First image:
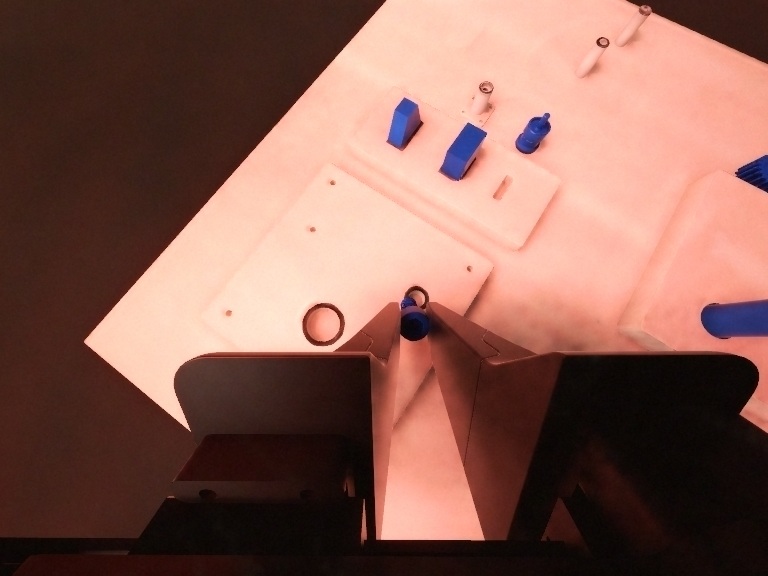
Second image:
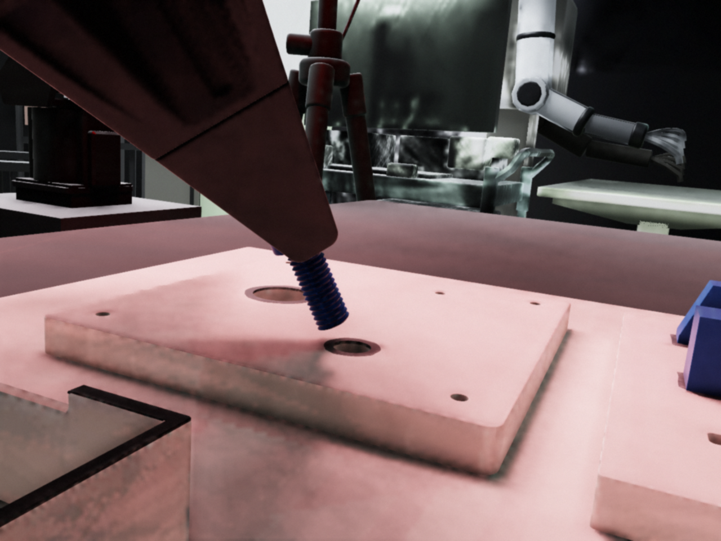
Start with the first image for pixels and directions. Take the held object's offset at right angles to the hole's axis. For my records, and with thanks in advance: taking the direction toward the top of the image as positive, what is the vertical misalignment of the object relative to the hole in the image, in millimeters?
-3.8 mm
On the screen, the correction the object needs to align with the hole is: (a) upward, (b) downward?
(a) upward
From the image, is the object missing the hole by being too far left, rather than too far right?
Yes
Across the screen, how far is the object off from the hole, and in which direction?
4.6 mm to the left
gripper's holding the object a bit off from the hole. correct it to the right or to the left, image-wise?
to the right
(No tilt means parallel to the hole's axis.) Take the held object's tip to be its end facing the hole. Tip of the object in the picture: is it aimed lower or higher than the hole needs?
higher
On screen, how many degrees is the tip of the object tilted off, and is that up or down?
26°, up
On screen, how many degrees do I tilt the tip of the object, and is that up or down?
26°, down
